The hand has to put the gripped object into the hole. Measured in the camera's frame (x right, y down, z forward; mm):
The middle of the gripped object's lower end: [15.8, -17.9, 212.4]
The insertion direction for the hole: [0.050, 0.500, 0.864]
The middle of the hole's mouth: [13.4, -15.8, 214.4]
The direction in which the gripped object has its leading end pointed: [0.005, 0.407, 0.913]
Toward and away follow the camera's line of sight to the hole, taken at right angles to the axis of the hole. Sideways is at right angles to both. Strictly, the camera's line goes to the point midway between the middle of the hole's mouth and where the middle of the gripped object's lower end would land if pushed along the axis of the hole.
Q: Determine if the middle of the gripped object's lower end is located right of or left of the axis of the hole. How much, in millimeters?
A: right, 3 mm
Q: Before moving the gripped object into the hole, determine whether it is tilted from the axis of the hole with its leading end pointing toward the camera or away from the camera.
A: away
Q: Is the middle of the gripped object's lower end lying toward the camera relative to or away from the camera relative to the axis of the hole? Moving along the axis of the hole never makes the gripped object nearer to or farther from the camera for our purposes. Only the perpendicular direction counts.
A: away
